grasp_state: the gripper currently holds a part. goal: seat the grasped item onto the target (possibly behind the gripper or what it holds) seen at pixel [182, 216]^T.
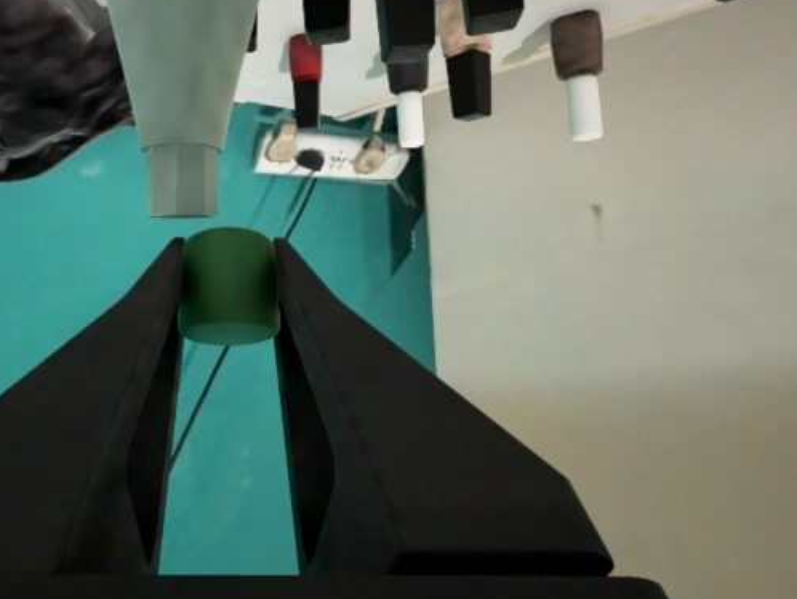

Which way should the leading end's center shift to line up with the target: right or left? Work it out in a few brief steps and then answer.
Leading end at [228, 245], target at [182, 216]
Gap along the axis ≈ 7.2 mm
Pushed straight on, it lands at [228, 216]
Its miss has a component of 46.0 px right
Scale that way ≈ 3.99 px/mm
Offset = 46.0 / 3.99 = 11.5 mm
So: Left
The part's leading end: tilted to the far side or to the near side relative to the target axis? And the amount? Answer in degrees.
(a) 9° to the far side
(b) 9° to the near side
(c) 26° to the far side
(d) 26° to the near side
c
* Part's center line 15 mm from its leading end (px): [228, 304]
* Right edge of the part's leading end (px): [274, 245]
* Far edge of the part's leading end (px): [226, 263]
